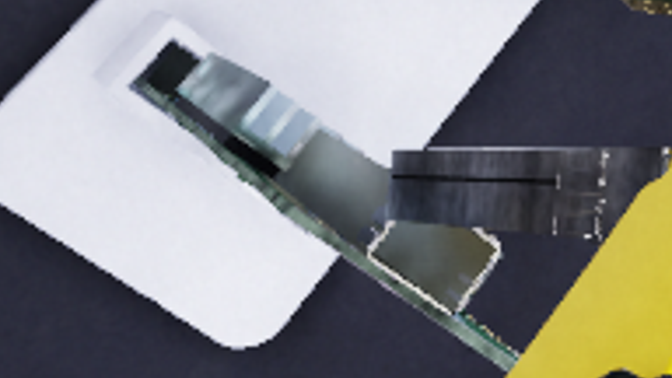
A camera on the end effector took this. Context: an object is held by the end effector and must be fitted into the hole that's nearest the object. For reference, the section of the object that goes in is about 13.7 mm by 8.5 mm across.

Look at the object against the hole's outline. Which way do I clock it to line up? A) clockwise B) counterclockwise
A
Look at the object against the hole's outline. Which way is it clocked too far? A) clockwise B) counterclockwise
B
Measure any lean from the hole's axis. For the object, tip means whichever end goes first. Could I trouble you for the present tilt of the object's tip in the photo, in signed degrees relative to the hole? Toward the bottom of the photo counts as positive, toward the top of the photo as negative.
+8.9°
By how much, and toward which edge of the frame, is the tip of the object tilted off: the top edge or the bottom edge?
8.9° toward the bottom edge
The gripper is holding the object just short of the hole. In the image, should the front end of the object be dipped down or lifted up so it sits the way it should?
up
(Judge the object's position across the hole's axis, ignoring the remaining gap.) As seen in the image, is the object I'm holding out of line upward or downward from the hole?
upward
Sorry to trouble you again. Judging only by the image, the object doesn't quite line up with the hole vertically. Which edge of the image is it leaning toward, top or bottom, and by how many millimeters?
Top, 8.6 mm
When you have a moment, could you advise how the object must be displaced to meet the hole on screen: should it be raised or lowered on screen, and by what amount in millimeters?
Lowered, 8.6 mm
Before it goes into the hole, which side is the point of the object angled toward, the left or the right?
It's angled toward the left.
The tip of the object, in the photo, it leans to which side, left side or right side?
left
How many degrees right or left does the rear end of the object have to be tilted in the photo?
6.8° left.
